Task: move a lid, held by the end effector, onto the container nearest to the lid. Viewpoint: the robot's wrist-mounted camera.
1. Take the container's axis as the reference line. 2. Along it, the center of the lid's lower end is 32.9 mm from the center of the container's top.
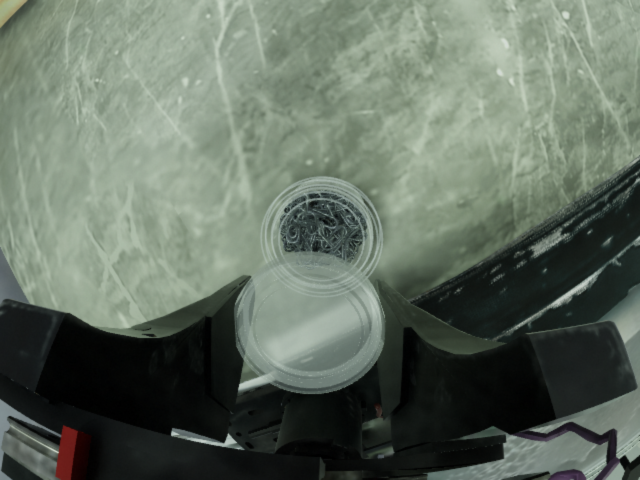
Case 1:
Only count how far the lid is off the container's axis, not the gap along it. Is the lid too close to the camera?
No.
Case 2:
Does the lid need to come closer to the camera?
Yes.
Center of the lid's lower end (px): [309, 320]
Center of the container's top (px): [321, 241]
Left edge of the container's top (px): [270, 232]
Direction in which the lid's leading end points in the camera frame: [0.04, -0.21, 0.98]
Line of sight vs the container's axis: 17 deg
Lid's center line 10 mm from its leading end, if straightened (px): [307, 333]
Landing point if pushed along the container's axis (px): [315, 287]
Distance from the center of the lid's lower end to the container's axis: 24 mm
